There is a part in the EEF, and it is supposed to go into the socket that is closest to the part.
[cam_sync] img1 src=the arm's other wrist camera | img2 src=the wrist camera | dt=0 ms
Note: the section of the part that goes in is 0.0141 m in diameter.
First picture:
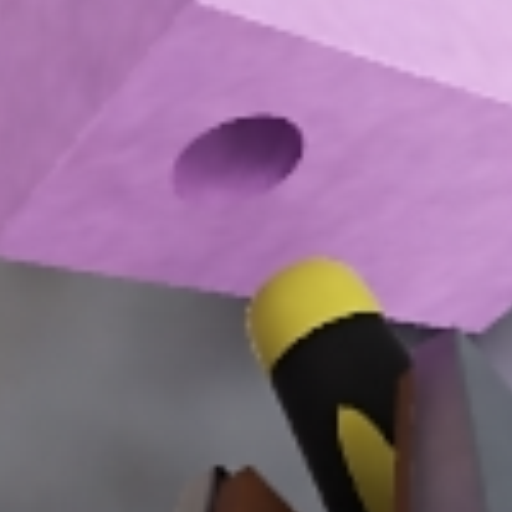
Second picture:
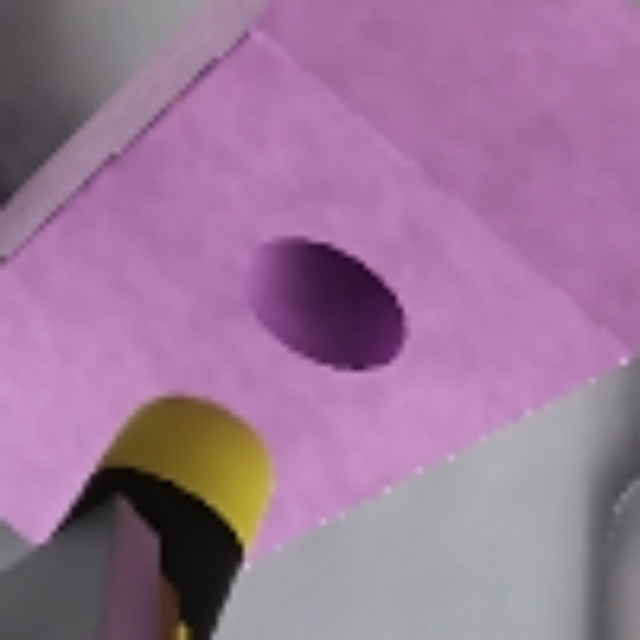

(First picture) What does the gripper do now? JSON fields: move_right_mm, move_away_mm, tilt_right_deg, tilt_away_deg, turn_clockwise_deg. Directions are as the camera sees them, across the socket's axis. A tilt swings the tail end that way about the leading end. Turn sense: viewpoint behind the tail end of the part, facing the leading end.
{"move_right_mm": -0.2, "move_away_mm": -3.6, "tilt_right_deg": -6, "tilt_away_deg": -2, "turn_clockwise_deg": 0}
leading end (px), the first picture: [289, 281]
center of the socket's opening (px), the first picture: [238, 162]
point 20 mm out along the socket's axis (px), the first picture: [300, 312]
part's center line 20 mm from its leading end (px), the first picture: [379, 440]
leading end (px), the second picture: [216, 424]
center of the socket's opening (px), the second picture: [322, 305]
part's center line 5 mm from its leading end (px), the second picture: [189, 474]
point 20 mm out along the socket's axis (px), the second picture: [224, 484]
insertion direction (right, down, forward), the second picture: [0.41, -0.57, 0.71]
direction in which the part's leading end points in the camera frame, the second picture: [0.41, -0.66, 0.63]
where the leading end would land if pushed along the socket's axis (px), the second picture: [286, 303]
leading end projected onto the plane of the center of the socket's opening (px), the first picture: [246, 179]

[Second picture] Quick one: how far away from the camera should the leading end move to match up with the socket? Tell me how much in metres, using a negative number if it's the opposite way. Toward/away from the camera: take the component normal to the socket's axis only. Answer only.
-0.0022

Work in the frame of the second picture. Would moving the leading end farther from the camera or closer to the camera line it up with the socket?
closer
